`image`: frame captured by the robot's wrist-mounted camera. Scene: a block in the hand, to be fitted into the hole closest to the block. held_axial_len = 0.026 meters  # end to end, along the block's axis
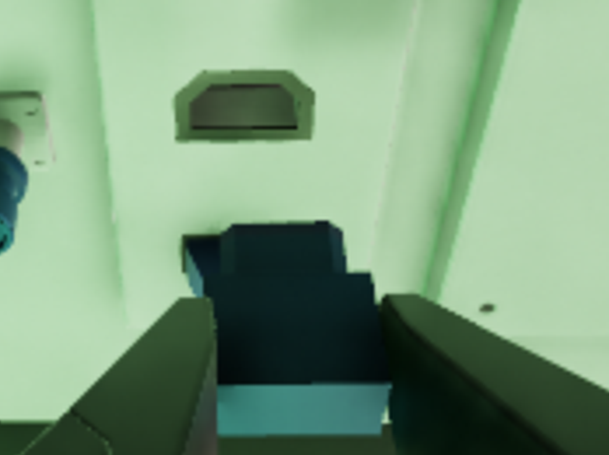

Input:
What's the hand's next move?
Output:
Swing the block's rear end 3.2 degrees closer to the camera, pivoting on its leading end. Shift the block 4 mm left and 3 mm farther from the camera. Then slide it straight in.
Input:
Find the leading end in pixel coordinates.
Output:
[280, 240]
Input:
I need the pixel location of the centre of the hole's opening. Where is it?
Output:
[244, 107]
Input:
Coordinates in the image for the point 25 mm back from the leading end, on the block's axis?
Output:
[295, 402]
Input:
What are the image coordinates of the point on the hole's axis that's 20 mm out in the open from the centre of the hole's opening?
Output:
[250, 189]
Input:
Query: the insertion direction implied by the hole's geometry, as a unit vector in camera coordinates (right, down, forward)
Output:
[0.04, -0.68, 0.74]
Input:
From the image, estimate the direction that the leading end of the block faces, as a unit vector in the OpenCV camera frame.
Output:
[0.04, -0.72, 0.70]
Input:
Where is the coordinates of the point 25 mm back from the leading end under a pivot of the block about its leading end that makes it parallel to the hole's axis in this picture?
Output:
[296, 395]
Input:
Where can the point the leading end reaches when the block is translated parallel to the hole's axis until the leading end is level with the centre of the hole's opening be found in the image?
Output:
[265, 93]
